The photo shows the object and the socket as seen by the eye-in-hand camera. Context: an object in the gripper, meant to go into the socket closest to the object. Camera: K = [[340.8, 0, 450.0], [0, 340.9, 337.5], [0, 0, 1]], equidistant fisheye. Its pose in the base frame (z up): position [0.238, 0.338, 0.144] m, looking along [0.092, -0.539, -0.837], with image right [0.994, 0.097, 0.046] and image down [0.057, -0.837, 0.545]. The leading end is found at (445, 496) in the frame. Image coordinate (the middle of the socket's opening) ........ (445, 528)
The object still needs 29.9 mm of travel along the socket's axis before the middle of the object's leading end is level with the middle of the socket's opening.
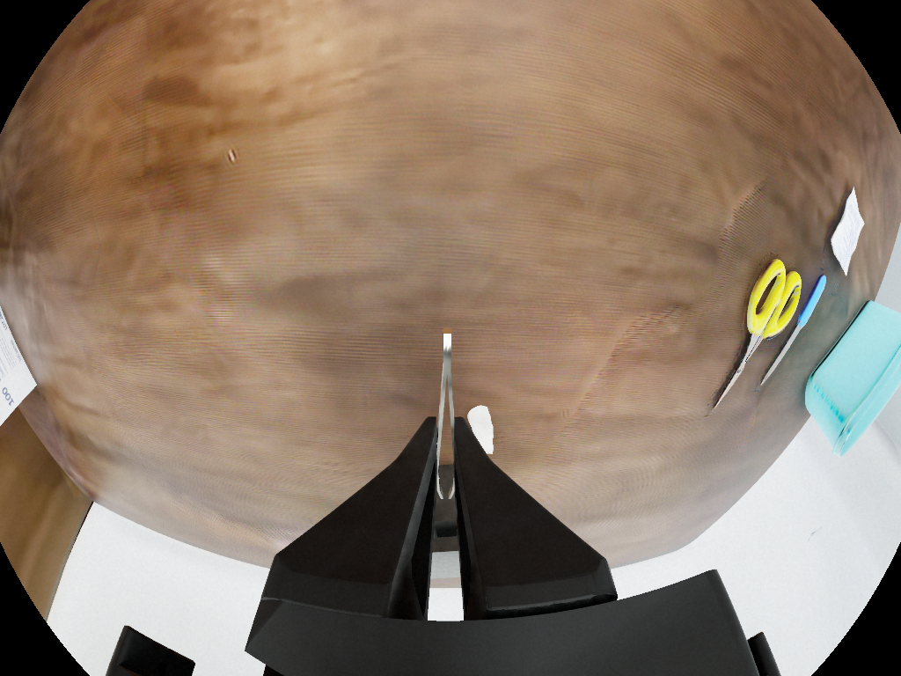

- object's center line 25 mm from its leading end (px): (445, 463)
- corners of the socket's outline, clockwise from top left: (434, 521), (455, 520), (457, 536), (435, 537)
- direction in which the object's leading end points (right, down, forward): [-0.01, 0.83, 0.56]
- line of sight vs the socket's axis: 25.0°
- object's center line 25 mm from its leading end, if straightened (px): (442, 462)
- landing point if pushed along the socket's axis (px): (449, 525)
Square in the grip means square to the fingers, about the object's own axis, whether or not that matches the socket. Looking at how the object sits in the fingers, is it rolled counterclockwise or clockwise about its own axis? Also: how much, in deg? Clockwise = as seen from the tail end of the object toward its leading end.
1.1° counterclockwise
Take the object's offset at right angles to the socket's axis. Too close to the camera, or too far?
Too far.
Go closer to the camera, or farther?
Closer.
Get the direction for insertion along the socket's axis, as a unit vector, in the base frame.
[0.14, -0.99, 0.00]
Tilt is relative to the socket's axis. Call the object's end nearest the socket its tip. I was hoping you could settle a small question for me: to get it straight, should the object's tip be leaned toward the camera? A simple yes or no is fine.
Yes
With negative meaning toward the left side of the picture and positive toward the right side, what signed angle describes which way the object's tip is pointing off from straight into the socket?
-3.0°
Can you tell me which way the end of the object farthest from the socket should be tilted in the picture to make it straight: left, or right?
Left
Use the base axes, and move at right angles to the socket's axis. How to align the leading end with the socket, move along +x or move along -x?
-x
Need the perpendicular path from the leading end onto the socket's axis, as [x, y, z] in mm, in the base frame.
[-1.8, -0.3, 1.5]
